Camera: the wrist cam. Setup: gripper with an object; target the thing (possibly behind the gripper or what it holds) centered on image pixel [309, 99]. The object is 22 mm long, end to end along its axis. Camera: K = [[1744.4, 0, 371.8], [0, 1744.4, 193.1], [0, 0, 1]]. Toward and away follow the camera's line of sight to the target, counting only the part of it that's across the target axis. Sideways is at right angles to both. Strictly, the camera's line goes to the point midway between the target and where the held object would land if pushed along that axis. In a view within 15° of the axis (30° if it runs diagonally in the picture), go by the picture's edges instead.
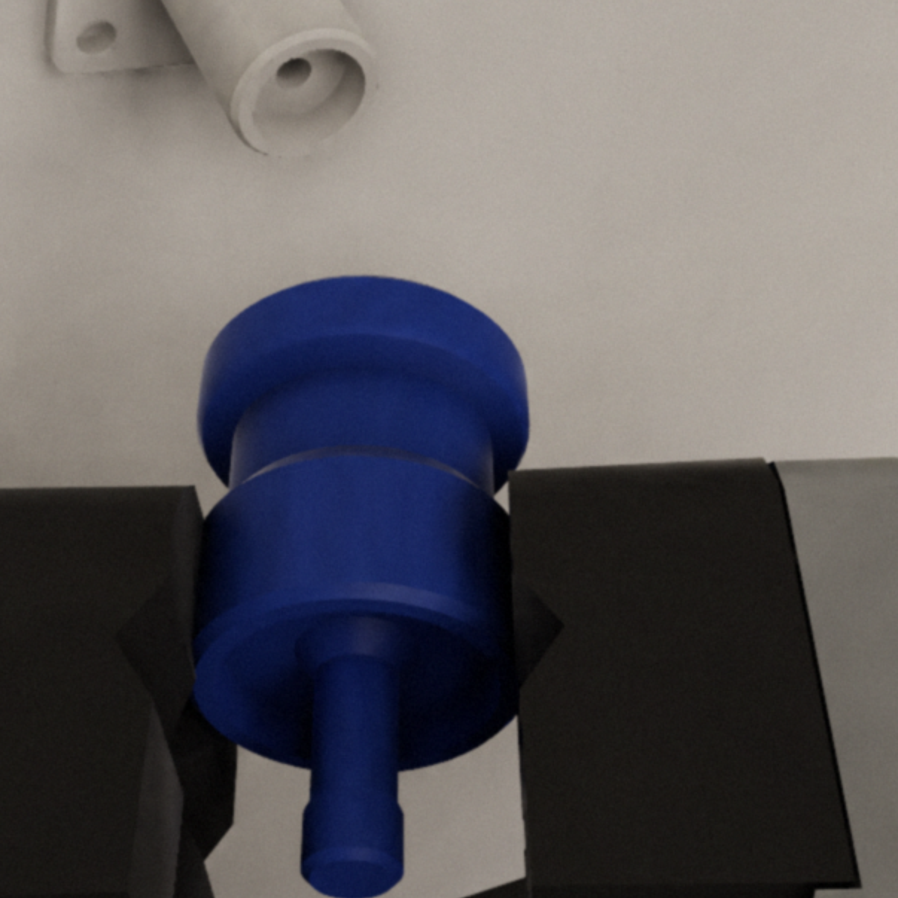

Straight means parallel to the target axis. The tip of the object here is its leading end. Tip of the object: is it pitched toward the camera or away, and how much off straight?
Away, 10°

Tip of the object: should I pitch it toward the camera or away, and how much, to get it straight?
Toward, 10°

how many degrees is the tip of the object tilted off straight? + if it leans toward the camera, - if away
-10°

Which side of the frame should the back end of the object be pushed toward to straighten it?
Right

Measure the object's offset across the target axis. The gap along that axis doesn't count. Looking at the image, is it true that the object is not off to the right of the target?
Yes

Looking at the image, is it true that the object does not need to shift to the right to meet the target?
No
